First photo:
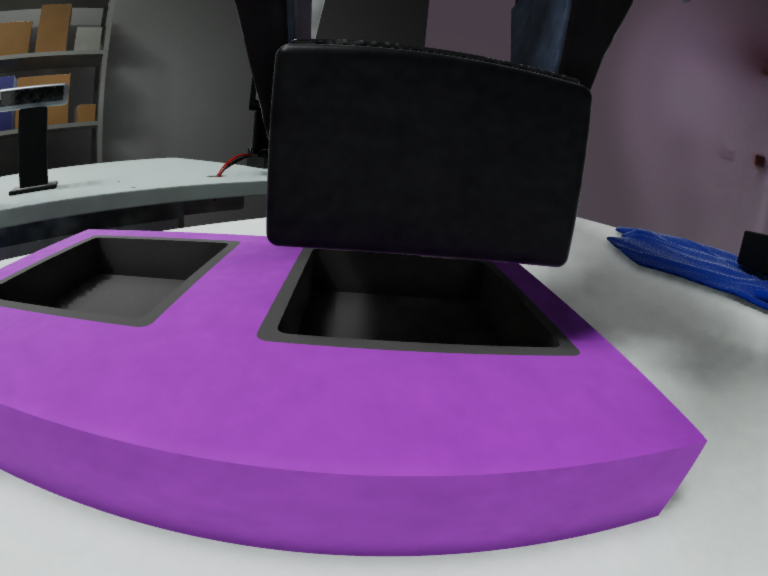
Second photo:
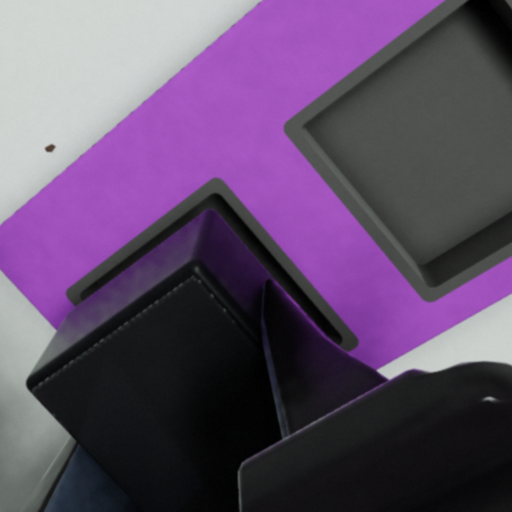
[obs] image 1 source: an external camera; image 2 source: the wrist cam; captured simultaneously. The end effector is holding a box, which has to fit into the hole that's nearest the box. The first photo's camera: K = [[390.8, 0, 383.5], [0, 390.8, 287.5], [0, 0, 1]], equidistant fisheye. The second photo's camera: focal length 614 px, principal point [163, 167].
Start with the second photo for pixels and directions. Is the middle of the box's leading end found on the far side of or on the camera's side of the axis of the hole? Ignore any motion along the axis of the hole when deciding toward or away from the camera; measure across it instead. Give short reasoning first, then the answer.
The second photo: leading end at [202, 335], hole at [207, 317]
The first photo: leading end at [408, 224], hole at [411, 286]
Let g be the gap along the axis, d the offset away from the second photo's camera, and s the offset to the right in the second photo
s ≈ -0.2 mm
In the second photo it looks 4.6 mm out along the axis: 0.52 g + 0.85 d = 4.6
In the first photo it looks 12.6 mm out along the axis: 0.94 g + 0.25 d + 0.22 s = 12.6
Solving: g = 14.3 mm, d = -3.4 mm
So: Camera's side
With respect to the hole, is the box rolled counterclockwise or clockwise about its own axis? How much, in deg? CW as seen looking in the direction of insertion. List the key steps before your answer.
Across its leading end, its midline runs from [135, 260] to [266, 408]
Matched to the hole, that would run from [135, 260] to [266, 408]
So it's rolled about 0°
So: 0°
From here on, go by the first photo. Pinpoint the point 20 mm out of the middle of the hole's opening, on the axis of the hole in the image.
[422, 198]
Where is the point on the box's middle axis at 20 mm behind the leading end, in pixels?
[418, 128]
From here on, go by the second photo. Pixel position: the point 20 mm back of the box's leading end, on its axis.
[191, 387]
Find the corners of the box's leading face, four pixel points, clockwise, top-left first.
[66, 312], [212, 203], [346, 361], [193, 451]
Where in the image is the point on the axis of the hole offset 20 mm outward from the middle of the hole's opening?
[197, 361]
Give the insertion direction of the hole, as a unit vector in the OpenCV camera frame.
[0.18, -0.29, 0.94]
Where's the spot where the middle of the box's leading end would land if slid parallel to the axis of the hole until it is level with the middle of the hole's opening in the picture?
[208, 306]
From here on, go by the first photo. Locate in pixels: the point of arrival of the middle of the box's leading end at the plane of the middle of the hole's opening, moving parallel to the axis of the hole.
[401, 289]
